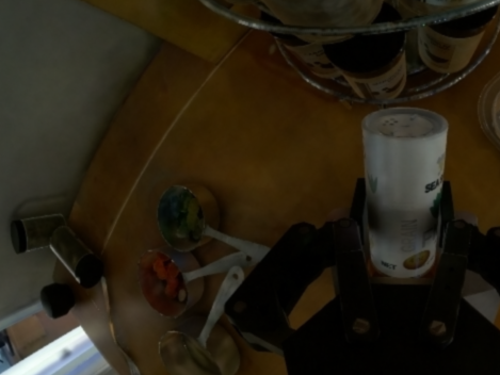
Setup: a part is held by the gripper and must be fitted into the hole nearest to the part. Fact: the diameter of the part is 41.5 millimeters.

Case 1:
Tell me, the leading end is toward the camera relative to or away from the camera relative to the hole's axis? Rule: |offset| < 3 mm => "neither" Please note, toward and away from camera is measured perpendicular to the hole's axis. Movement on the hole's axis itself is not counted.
Away
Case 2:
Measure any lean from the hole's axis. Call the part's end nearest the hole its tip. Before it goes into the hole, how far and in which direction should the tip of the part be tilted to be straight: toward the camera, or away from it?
4° toward the camera
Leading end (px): [402, 256]
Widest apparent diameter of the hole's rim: 72 px
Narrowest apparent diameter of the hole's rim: 49 px
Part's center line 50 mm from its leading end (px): [403, 191]
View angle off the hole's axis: 47°
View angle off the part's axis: 44°
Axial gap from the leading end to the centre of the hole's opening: 1.6 mm
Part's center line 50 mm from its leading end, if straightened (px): [403, 188]
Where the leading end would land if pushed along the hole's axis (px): [402, 258]
